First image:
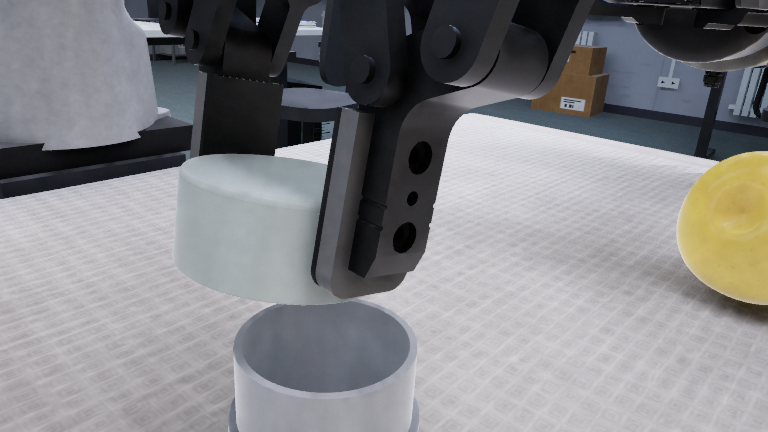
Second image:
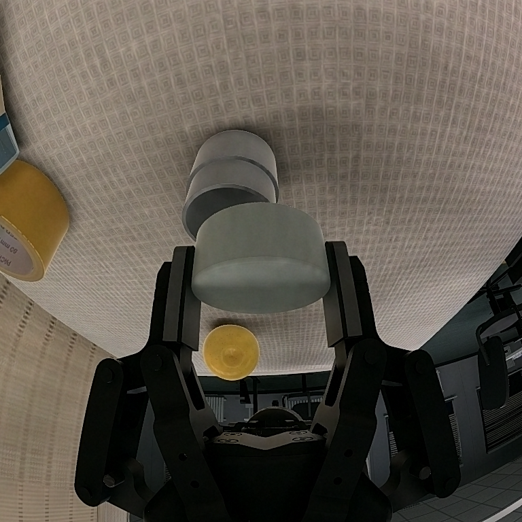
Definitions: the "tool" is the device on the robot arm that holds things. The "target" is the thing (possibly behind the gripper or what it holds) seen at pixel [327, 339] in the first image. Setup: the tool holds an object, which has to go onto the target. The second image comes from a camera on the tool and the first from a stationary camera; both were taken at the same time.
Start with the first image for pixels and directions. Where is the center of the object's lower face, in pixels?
(281, 262)
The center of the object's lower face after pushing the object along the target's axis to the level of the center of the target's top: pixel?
(282, 319)
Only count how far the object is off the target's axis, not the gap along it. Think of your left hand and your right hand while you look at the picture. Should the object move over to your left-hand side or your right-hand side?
It should move over to the right-hand side.
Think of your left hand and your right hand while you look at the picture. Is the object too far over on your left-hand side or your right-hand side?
It's too far over on the left-hand side.
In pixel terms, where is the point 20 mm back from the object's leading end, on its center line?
(291, 184)
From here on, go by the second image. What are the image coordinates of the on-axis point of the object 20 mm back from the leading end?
(261, 289)
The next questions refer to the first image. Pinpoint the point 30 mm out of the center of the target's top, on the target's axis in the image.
(329, 226)
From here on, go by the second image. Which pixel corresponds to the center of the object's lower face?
(259, 243)
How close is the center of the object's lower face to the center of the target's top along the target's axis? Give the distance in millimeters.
17 mm
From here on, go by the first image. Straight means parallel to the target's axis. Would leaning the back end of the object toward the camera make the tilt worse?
No
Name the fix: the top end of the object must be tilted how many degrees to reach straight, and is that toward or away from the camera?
6 degrees toward the camera
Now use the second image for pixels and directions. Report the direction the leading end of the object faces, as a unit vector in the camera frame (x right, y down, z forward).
[-0.02, -0.88, 0.48]
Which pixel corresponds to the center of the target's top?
(229, 223)
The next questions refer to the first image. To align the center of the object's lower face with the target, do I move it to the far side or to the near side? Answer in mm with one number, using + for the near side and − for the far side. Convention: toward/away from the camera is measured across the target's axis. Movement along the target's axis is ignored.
+10
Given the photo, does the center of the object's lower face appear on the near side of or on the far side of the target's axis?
Far side
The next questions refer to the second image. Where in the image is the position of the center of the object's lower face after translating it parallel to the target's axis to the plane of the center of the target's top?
(259, 216)
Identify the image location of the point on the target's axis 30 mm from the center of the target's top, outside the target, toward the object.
(224, 276)
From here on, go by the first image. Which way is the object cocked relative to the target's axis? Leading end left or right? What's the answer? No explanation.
Left
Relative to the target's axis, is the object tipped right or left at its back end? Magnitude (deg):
Right, 7°
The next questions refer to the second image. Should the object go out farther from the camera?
Yes
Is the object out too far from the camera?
No
